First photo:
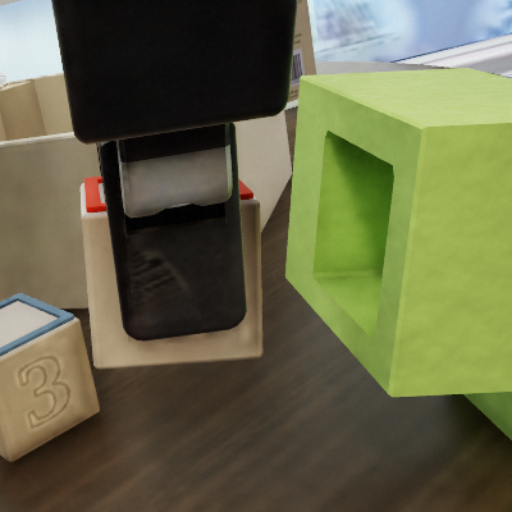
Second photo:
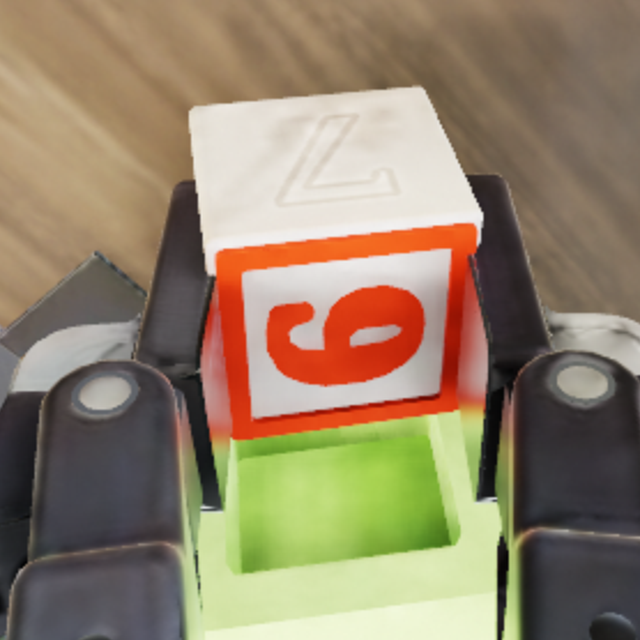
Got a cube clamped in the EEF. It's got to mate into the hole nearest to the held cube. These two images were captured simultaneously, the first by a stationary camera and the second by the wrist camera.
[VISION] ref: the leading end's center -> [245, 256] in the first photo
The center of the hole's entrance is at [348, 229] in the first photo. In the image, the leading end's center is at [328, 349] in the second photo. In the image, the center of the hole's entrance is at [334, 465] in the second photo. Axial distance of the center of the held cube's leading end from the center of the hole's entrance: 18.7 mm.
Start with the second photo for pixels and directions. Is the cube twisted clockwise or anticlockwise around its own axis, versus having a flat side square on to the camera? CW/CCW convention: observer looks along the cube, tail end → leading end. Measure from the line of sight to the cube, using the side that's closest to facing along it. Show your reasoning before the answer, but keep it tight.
Across its leading end, its midline runs from [214, 363] to [438, 335]
Square to the camera, that would run from [214, 352] to [441, 346]
So it's rolled about 8° anticlockwise
Answer: anticlockwise
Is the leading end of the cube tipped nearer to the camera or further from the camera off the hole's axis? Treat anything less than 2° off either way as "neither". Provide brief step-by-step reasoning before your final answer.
Leading end at [328, 349]
30 mm back along its center line: [324, 158]
If it were straight, that would be at [306, 169]
The difference has a component of 9.7 px further from the camera
At about 5.22 px/mm, that's 9.7 / 5.22 = 1.9 mm
Its tail end leans asin(1.9 / 30) = 4° that way, so its leading end points nearer to the camera
Answer: nearer
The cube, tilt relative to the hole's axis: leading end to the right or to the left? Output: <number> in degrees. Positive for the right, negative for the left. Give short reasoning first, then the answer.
Leading end at [328, 349]
30 mm back along its center line: [324, 158]
If it were straight, that would be at [306, 169]
The difference has a component of 19.4 px to the right
At about 8.7 px/mm, that's 19.4 / 8.7 = 2.2 mm
Its tail end leans asin(2.2 / 30) = 4° that way, so its leading end points to the left
Answer: -4
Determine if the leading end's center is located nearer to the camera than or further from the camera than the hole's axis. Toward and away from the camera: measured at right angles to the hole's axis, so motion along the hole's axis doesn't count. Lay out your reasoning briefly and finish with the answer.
The second photo: leading end at [328, 349], hole at [334, 465]
The first photo: leading end at [245, 256], hole at [348, 229]
Let g be the gap along the axis, d the offset away from the second photo's camera, and s the offset to the right in the second photo
s ≈ 1.1 mm
In the second photo it looks 15.2 mm out along the axis: 0.61 g + 0.79 d = 15.2
In the first photo it looks 18.3 mm out along the axis: 0.93 g + 0.12 d + 0.35 s = 18.3
Solving: g = 18.6 mm, d = 4.8 mm
Answer: further
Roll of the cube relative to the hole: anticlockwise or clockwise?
anticlockwise
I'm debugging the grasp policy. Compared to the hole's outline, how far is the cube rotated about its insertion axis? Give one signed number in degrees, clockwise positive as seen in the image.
-4°
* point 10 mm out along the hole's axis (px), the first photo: [295, 231]
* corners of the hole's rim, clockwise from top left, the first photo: [325, 128], [395, 166], [374, 341], [312, 277]
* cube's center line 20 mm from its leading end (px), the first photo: [139, 264]
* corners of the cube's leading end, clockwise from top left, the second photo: [206, 291], [413, 267], [467, 415], [224, 448]
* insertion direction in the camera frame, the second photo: [0.06, 0.73, 0.68]
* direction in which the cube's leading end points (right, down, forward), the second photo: [0.00, 0.78, 0.63]
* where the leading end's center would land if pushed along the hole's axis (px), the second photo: [339, 437]
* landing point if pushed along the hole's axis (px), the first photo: [343, 251]
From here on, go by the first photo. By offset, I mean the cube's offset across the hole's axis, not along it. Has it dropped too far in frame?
Yes
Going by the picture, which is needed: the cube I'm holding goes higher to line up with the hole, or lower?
higher
